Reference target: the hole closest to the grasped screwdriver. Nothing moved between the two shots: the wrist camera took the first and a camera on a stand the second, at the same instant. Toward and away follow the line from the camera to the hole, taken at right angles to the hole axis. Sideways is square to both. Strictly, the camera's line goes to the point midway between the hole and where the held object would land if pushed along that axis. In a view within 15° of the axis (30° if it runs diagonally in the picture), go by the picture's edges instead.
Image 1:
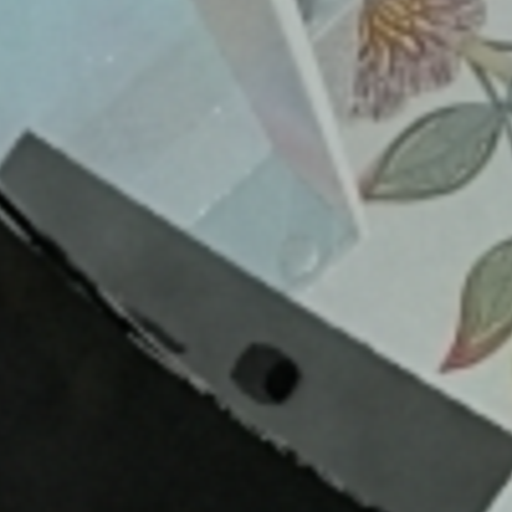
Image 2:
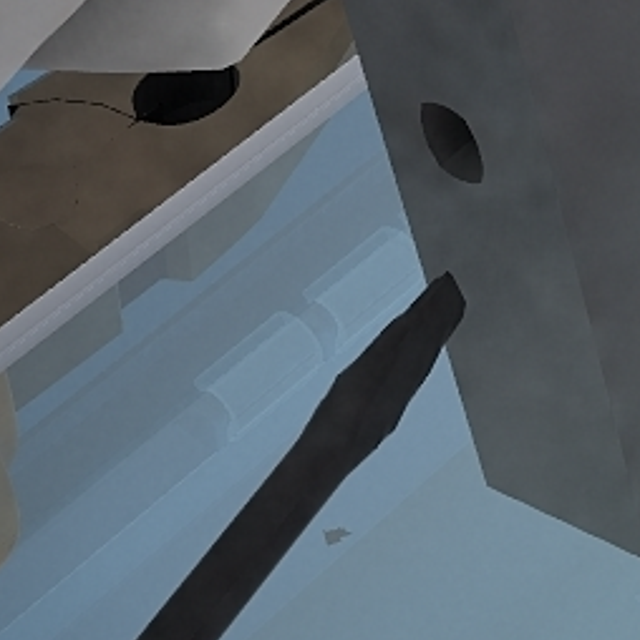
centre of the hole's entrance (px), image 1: (265, 374)
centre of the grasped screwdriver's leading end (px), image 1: (172, 340)
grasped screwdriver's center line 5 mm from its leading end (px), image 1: (153, 334)
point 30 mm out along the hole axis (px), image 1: (212, 355)
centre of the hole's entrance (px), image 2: (451, 143)
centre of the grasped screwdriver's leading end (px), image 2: (456, 288)
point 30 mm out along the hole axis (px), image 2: (147, 402)
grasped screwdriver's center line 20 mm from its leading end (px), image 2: (288, 500)
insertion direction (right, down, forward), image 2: [0.60, -0.59, 0.53]
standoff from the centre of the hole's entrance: 4.7 mm
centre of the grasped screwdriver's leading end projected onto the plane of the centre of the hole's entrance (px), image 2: (500, 249)
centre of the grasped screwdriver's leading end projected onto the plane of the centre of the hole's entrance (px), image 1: (182, 344)
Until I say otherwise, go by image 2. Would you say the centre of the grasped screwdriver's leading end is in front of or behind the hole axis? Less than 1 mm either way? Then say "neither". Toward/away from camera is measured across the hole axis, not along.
behind
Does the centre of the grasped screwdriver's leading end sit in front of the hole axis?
no
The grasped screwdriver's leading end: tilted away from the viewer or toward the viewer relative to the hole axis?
toward
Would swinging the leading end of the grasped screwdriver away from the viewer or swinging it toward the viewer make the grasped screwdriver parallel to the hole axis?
away
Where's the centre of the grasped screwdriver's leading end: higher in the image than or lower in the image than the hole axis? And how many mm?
7.9 mm lower
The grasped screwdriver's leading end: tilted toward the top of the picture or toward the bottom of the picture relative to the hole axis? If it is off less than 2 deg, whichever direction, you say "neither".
up
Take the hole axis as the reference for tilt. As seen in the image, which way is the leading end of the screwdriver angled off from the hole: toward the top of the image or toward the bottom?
top
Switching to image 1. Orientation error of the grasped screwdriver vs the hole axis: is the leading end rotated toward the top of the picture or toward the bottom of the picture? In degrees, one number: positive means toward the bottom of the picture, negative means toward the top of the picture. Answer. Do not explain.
5
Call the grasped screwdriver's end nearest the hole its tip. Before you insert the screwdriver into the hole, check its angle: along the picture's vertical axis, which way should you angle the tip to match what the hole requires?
Up
